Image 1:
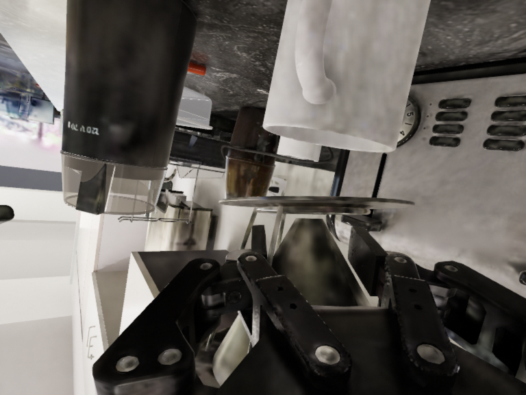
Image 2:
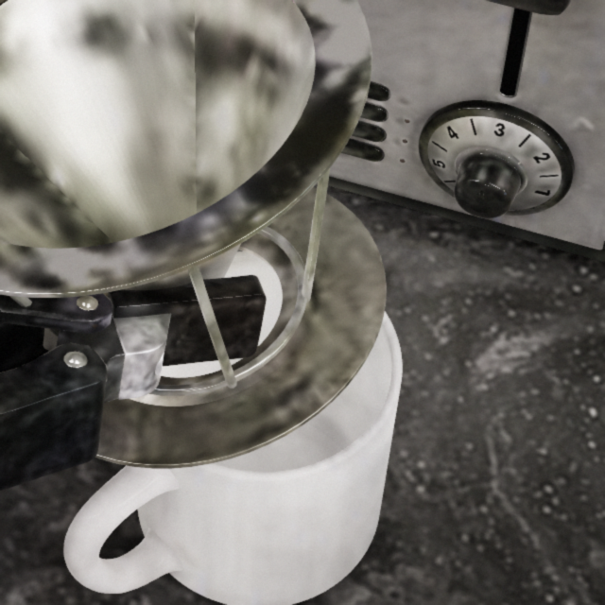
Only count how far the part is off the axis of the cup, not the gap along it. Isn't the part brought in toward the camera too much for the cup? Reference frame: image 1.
Yes
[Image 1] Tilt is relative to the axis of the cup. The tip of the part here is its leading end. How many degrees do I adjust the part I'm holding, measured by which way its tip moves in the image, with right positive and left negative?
12°
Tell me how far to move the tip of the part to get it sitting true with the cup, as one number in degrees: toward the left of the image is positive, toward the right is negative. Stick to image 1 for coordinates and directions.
-12°
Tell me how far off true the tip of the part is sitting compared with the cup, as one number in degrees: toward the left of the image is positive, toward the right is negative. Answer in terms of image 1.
12°
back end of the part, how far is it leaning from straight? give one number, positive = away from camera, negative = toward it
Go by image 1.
-9°
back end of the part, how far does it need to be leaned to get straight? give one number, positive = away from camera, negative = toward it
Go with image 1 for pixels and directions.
+9°
